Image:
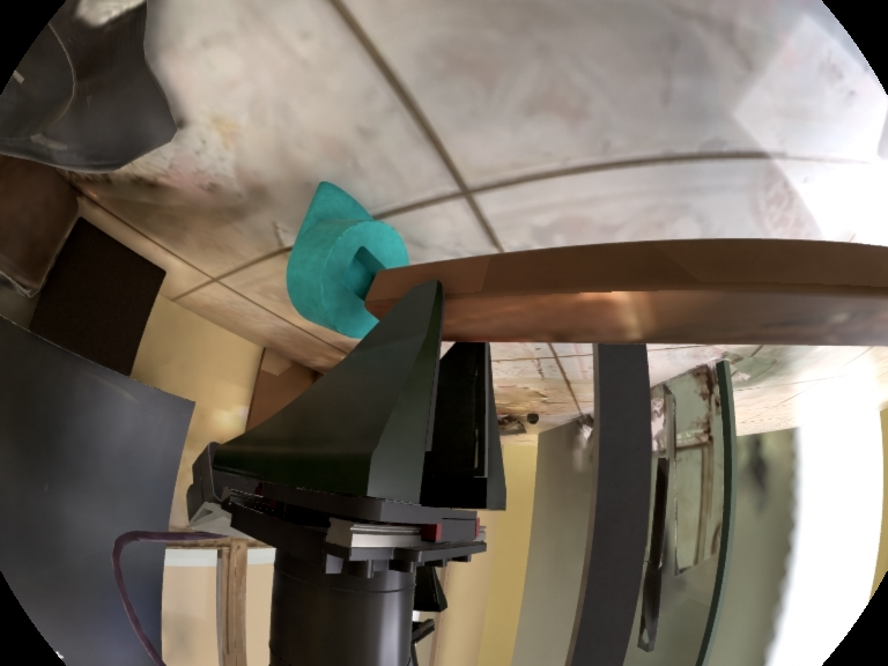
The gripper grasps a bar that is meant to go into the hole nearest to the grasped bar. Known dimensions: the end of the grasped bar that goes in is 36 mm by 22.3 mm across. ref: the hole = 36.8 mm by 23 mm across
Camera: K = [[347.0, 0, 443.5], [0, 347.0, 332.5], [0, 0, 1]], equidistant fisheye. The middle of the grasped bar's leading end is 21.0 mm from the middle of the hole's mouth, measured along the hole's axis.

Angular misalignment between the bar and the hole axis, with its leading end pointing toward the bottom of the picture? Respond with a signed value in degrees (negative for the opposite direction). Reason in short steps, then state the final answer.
Leading end at (393, 306)
50 mm back along its center line: (483, 302)
If it were straight, that would be at (481, 330)
The difference has a component of 27.9 px toward the top of the picture
At about 2.41 px/mm, that's 27.9 / 2.41 = 11.6 mm
Its tail end leans asin(11.6 / 50) = 13° that way, so its leading end points toward the bottom of the picture
Answer: 13
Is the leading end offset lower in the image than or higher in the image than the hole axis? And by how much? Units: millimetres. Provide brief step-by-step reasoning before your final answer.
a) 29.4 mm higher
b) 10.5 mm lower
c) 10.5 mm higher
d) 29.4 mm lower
Leading end at (393, 306), hole at (371, 280)
Gap along the axis ≈ 21.0 mm
Pushed straight in, it lands at (365, 299)
Its miss has a component of 19.7 px toward the bottom of the picture
Scale that way ≈ 1.87 px/mm
Offset = 19.7 / 1.87 = 10.5 mm
Answer: b
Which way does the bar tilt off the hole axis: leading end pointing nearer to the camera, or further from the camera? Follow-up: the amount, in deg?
further, 2°
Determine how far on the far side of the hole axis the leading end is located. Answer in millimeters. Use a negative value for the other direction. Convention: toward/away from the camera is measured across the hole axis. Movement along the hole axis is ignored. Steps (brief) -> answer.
Leading end at (393, 306), hole at (371, 280)
Gap along the axis ≈ 21.0 mm
Pushed straight in, it lands at (365, 299)
Its miss has a component of 1.6 px nearer to the camera
Scale that way ≈ 1.33 px/mm
Offset = 1.6 / 1.33 = 1.2 mm
Answer: -1.2
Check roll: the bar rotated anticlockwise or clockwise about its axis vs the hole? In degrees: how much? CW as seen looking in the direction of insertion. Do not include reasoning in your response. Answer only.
clockwise, 4°
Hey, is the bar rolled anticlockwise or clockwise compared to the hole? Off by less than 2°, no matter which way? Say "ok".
clockwise
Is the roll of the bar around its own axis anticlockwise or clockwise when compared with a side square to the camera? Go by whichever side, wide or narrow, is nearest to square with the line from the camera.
clockwise
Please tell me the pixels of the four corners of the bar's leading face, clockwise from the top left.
(379, 267), (419, 307), (406, 343), (362, 306)
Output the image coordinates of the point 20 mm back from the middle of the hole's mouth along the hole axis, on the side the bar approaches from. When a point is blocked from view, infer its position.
(398, 286)
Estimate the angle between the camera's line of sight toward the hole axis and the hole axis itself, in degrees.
44°
